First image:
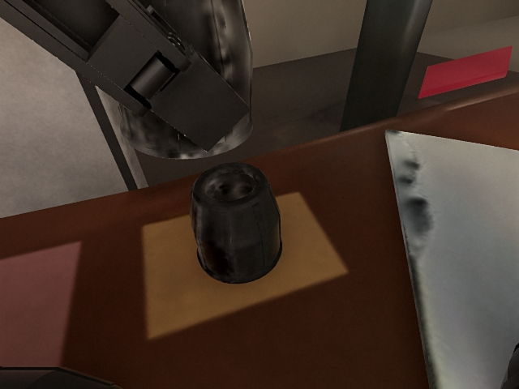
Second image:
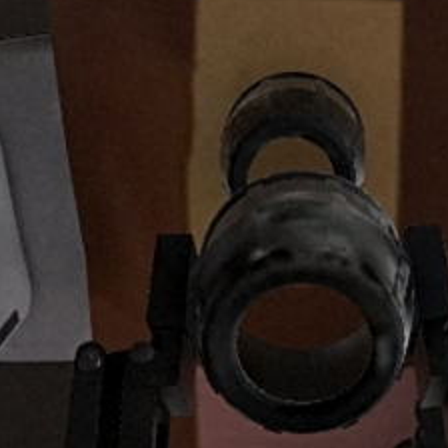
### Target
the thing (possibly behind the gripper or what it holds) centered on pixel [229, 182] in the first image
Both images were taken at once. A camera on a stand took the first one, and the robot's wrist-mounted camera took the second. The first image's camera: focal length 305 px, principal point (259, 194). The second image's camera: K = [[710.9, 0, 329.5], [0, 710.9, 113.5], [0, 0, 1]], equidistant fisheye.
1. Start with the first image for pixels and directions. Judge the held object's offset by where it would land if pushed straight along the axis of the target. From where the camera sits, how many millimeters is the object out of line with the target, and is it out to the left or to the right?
11.7 mm, to the left
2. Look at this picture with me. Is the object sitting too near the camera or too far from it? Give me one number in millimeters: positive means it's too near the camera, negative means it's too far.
+3.8 mm
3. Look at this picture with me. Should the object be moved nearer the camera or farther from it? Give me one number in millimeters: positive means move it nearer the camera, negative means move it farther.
-3.8 mm
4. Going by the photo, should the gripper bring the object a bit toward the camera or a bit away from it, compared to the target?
A bit away from the camera, 3.8 mm.
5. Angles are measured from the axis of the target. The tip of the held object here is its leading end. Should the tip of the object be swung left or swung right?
It should be swung right.
